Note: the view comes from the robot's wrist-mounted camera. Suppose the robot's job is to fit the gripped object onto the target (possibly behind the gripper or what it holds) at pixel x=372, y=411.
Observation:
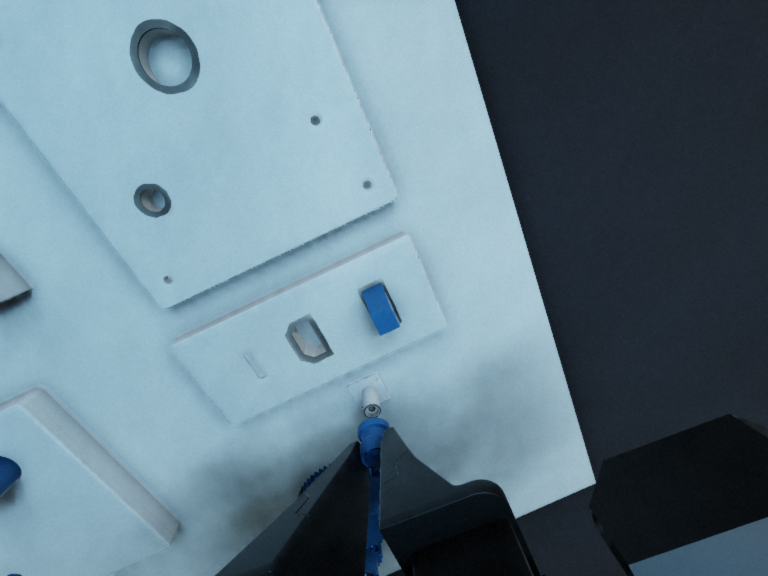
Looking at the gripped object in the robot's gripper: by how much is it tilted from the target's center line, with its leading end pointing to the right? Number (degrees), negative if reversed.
1
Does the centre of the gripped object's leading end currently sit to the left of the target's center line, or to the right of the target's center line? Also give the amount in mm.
0.6 mm left
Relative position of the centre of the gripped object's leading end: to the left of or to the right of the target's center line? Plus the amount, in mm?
0.6 mm left
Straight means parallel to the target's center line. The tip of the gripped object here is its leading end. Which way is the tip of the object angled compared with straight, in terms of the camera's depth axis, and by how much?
Toward the camera, 8°
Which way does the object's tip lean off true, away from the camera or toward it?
Toward
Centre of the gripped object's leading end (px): (373, 428)
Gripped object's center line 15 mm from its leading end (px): (377, 457)
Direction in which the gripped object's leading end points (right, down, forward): [-0.12, -0.46, 0.88]
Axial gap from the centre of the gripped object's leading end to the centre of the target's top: 11.9 mm
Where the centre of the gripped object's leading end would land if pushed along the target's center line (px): (371, 411)
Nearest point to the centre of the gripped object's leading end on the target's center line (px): (375, 429)
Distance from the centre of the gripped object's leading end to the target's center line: 0.8 mm
